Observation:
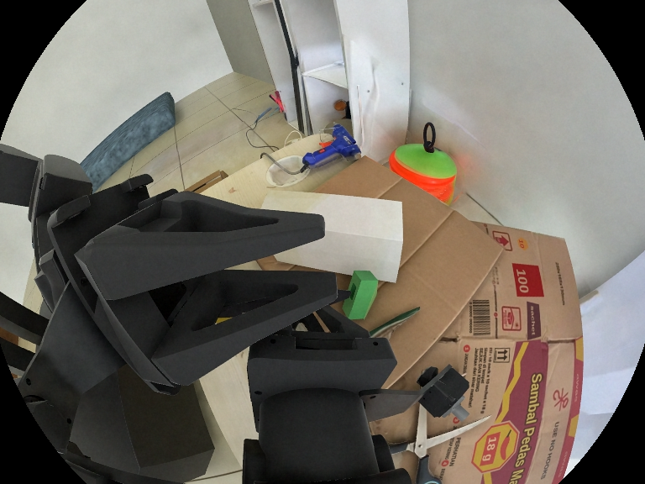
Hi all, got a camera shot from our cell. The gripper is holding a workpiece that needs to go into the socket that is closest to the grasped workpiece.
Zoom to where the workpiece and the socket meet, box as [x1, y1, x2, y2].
[300, 250, 400, 350]
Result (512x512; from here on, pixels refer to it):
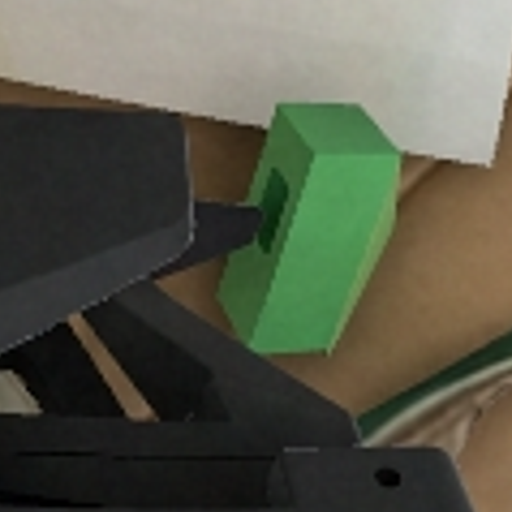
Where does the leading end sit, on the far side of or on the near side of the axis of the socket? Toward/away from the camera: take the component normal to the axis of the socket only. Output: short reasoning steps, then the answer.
Leading end at (258, 224), socket at (270, 210)
Gap along the axis ≈ 4.7 mm
Pushed straight in, it lands at (281, 224)
Its miss has a component of 10.9 px to the near side
Scale that way ≈ 2.5 px/mm
Offset = 10.9 / 2.5 = 4.4 mm
Answer: Near side
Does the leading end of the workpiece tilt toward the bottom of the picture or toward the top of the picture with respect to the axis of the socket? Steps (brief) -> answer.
Leading end at (258, 224)
10 mm back along its center line: (210, 231)
If it were straight, that would be at (208, 225)
The difference has a component of 6.4 px toward the bottom of the picture
At about 5.57 px/mm, that's 6.4 / 5.57 = 1.1 mm
Its back end leans asin(1.1 / 10) = 6° that way, so its leading end points toward the top of the picture
Answer: Up
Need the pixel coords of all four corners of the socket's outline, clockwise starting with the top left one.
(273, 162), (290, 187), (267, 258), (251, 232)
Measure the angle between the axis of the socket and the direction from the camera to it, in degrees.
63°
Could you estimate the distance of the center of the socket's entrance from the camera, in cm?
22.5 cm
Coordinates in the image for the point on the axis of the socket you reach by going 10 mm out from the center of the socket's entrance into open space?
(222, 211)
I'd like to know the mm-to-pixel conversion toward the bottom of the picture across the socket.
5.3
